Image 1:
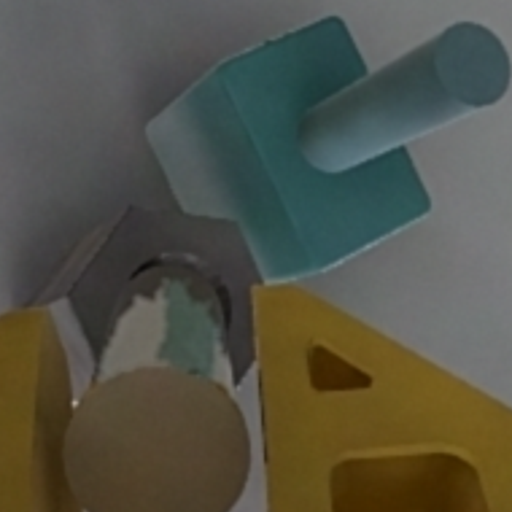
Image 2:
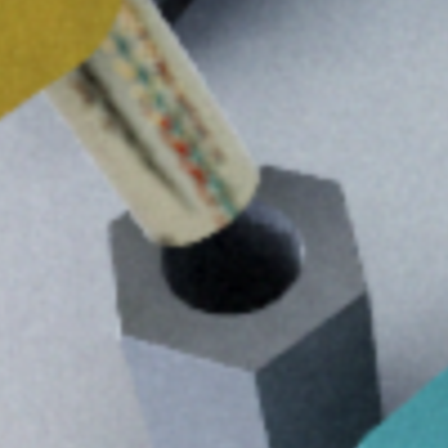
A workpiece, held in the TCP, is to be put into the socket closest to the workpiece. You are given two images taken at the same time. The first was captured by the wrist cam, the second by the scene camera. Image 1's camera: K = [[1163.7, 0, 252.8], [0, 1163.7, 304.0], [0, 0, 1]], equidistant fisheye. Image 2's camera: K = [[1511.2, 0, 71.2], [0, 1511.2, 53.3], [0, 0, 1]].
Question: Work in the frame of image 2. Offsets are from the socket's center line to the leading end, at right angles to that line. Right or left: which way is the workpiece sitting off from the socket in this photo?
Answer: left
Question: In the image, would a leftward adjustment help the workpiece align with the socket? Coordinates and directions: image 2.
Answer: No
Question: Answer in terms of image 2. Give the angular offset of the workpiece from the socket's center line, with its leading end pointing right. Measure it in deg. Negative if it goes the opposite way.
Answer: +19
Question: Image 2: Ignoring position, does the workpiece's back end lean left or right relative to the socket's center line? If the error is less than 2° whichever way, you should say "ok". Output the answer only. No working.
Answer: Left
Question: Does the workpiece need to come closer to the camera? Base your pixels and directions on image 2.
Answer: Yes.
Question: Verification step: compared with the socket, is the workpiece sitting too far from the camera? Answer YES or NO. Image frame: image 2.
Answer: YES
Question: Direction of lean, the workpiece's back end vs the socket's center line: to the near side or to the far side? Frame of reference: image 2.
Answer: Far side
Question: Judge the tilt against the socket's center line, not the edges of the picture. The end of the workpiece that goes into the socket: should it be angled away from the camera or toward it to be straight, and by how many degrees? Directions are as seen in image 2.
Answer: Away from the camera, 16°
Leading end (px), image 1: (168, 319)
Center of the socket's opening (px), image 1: (177, 309)
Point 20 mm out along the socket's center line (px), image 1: (231, 295)
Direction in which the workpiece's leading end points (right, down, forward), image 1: [-0.05, -0.23, 0.97]
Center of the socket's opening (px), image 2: (232, 255)
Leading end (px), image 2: (200, 197)
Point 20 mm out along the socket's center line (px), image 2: (203, 117)
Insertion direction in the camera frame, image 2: [0.20, 0.69, 0.69]
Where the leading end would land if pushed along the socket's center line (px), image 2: (209, 237)
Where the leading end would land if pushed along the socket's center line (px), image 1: (154, 322)
